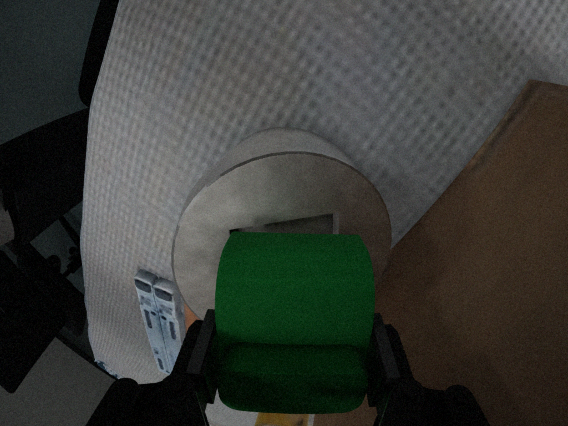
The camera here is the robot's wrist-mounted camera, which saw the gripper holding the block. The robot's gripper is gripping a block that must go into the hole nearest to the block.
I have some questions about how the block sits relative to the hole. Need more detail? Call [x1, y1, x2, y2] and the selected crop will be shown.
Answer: [110, 96, 440, 426]
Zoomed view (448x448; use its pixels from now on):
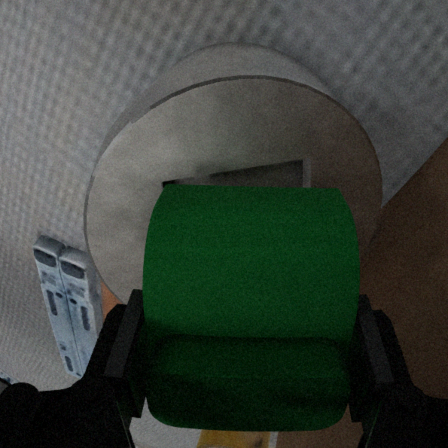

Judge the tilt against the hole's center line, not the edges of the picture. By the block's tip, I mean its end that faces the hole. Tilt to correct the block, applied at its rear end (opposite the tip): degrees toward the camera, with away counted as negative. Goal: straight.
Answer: -11°

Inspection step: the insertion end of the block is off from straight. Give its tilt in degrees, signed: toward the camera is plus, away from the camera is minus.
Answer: -11°

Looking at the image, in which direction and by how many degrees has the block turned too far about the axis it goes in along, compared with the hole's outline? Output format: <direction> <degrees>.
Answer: clockwise 6

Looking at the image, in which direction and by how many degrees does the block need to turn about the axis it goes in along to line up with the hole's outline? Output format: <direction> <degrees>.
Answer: counterclockwise 6

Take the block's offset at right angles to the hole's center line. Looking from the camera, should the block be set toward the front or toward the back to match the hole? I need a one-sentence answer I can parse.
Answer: It should be set toward the back.

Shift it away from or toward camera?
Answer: Away

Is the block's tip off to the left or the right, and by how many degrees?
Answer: The right, 10°

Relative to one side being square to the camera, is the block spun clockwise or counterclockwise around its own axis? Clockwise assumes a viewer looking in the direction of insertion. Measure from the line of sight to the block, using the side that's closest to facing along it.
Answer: clockwise

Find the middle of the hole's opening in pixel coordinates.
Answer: (243, 232)

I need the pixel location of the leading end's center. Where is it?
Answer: (250, 262)

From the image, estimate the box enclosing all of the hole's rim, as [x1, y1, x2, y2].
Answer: [160, 157, 310, 295]

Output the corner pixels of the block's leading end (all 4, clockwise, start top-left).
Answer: (164, 183), (340, 188), (320, 323), (174, 319)

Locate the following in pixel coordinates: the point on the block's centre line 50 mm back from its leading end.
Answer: (249, 356)

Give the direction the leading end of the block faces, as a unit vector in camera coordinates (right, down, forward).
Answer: [0.03, -0.29, 0.96]

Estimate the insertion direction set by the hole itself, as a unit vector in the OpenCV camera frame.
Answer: [-0.20, -0.40, 0.89]

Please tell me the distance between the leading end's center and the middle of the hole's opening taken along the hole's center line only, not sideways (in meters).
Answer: 0.0280 m

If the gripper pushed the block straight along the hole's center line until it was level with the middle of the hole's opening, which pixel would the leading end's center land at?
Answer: (235, 222)

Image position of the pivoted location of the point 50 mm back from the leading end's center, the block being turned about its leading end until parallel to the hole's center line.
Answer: (289, 366)
